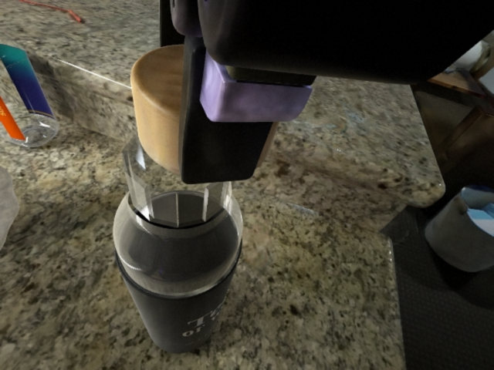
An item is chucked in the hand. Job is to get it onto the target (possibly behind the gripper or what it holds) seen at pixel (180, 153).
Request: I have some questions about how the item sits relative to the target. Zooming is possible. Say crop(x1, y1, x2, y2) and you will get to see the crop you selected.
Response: crop(90, 40, 340, 290)
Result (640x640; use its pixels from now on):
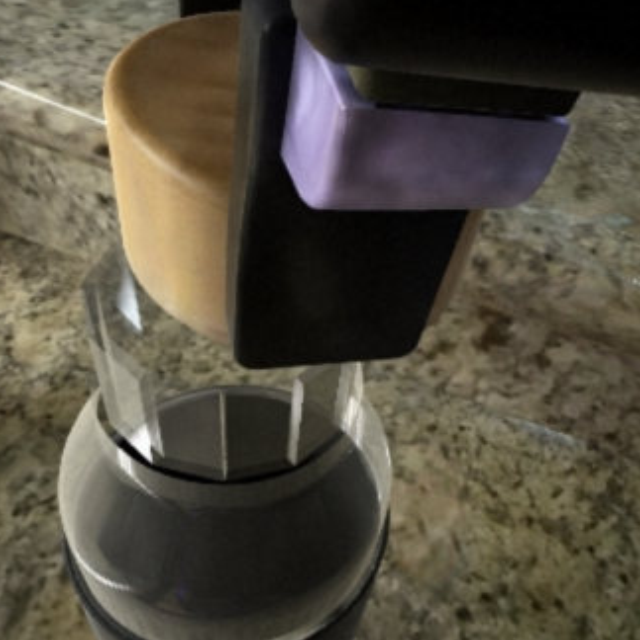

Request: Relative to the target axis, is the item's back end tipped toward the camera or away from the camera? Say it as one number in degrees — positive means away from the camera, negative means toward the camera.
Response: -1

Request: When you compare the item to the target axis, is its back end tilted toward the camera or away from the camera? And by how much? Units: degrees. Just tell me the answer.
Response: Toward, 1°
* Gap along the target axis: 9.3 mm
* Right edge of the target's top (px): (368, 299)
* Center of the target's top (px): (231, 291)
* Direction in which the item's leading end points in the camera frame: [-0.20, 0.64, 0.74]
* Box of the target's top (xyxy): [82, 210, 368, 397]
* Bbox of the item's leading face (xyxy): [124, 148, 458, 363]

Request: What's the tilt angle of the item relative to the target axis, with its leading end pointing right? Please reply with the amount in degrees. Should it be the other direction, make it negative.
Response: -1

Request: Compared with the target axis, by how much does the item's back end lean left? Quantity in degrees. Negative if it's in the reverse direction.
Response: -1
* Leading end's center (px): (301, 239)

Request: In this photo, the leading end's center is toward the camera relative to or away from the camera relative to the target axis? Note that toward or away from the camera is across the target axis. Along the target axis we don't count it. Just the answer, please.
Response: Away

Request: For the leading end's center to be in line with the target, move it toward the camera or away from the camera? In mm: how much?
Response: Toward, 2.1 mm
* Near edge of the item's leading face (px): (303, 363)
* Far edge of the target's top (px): (238, 210)
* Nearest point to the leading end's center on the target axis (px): (230, 243)
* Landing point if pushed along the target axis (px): (297, 286)
